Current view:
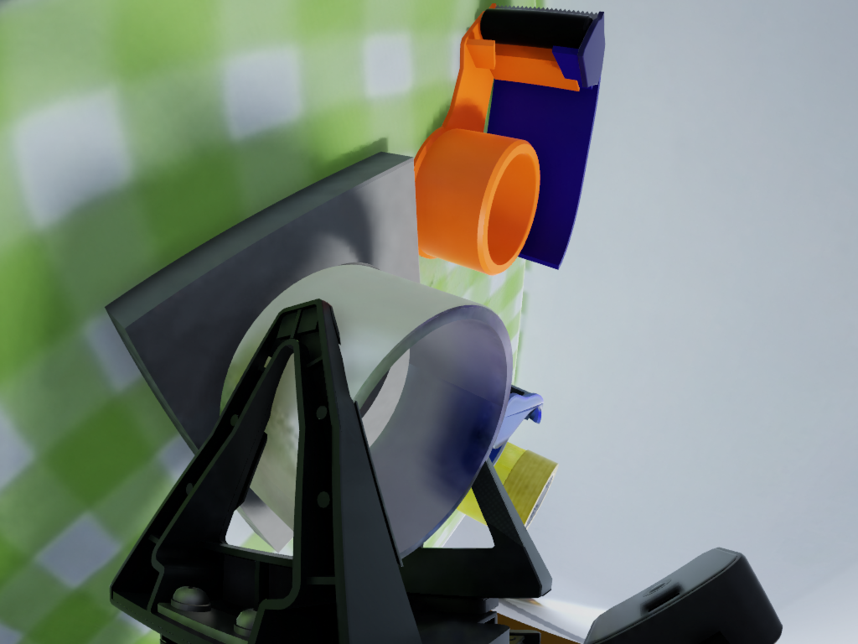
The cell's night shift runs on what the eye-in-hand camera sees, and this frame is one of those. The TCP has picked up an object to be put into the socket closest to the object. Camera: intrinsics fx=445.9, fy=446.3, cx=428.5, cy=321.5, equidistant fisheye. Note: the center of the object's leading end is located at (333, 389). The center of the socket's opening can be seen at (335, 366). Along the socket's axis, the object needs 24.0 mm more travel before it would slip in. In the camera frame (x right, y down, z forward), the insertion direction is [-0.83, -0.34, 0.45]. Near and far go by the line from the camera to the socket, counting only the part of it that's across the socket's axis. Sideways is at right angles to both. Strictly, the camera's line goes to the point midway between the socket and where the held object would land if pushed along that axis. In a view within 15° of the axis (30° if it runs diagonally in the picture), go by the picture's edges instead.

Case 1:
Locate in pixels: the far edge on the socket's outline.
(379, 392)
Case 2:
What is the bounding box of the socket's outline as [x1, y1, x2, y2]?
[250, 262, 399, 458]
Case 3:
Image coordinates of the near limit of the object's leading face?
(240, 338)
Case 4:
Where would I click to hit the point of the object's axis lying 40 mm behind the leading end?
(425, 445)
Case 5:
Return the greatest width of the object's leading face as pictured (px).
251 px
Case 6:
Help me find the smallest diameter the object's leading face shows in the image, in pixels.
174 px
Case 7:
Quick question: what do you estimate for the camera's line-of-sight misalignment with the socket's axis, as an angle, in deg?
55.0°
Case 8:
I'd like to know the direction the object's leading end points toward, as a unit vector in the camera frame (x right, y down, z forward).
[-0.77, -0.30, 0.57]
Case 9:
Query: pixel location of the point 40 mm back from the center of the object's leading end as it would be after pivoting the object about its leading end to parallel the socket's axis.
(433, 445)
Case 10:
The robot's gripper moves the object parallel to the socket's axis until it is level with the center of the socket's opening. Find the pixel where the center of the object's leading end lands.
(286, 361)
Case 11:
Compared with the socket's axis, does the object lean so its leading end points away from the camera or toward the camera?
Away
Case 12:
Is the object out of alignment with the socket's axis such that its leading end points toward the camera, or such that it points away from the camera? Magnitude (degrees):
Away, 7.9°
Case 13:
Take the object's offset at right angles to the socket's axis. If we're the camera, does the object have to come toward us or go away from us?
away from us
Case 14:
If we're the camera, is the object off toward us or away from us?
toward us
